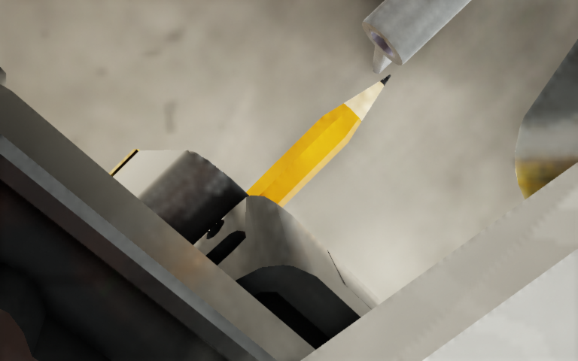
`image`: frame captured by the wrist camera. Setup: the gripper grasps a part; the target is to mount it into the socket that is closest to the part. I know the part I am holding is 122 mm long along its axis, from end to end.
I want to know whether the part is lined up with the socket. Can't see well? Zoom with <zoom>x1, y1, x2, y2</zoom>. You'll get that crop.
<zoom>250, 0, 460, 210</zoom>
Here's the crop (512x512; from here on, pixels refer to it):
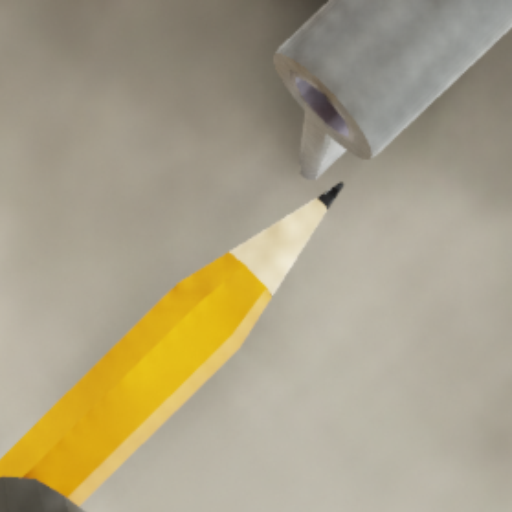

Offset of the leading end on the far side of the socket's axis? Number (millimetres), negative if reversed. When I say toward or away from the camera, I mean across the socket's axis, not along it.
-7

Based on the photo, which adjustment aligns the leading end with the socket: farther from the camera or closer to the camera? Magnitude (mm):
Farther, 7 mm
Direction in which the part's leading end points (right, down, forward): [0.71, -0.70, -0.04]
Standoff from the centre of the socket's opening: 5 mm

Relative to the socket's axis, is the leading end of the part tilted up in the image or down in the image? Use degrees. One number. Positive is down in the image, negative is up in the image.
-1
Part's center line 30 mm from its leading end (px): (92, 430)

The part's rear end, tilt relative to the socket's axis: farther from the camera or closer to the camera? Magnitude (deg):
Farther, 1°
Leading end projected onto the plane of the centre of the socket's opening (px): (383, 144)
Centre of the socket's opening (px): (322, 107)
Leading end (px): (342, 183)
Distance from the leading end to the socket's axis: 9 mm
